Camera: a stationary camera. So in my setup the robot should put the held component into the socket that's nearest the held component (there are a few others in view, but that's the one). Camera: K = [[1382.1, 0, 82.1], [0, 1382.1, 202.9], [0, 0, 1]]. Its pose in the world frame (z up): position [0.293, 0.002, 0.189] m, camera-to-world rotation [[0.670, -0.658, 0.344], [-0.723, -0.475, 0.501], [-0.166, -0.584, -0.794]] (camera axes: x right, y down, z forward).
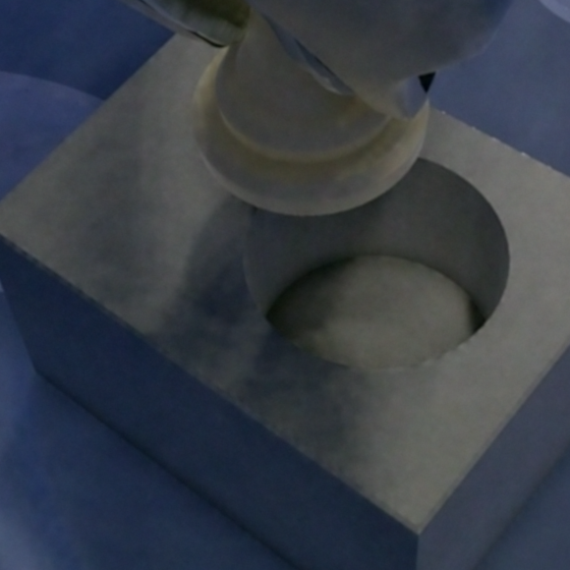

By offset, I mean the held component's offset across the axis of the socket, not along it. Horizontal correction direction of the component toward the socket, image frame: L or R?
R
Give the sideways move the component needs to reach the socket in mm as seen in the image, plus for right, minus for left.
+7 mm
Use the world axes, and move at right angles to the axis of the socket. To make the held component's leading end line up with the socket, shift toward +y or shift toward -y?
-y
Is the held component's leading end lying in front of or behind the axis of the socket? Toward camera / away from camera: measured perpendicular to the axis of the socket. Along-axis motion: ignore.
Behind
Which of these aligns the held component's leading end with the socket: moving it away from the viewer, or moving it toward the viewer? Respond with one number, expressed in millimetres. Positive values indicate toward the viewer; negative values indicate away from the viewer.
7
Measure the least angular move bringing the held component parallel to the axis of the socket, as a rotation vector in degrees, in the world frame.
[0, 1, 0]
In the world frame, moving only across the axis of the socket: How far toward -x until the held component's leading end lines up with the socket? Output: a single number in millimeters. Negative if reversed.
1
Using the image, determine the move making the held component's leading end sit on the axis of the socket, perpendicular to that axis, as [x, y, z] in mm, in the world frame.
[-1.5, -9.9, 0.0]
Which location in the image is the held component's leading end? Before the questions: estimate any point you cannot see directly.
[309, 123]
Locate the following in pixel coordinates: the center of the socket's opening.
[374, 253]
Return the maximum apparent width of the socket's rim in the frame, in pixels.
267 px
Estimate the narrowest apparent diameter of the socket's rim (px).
217 px
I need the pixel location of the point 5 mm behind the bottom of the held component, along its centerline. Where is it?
[307, 94]
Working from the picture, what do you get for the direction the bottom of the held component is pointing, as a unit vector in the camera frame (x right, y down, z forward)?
[0.17, 0.57, 0.80]
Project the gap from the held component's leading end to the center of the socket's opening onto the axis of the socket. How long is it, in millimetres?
16 mm
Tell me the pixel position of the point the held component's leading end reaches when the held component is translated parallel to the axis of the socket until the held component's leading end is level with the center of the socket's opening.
[313, 205]
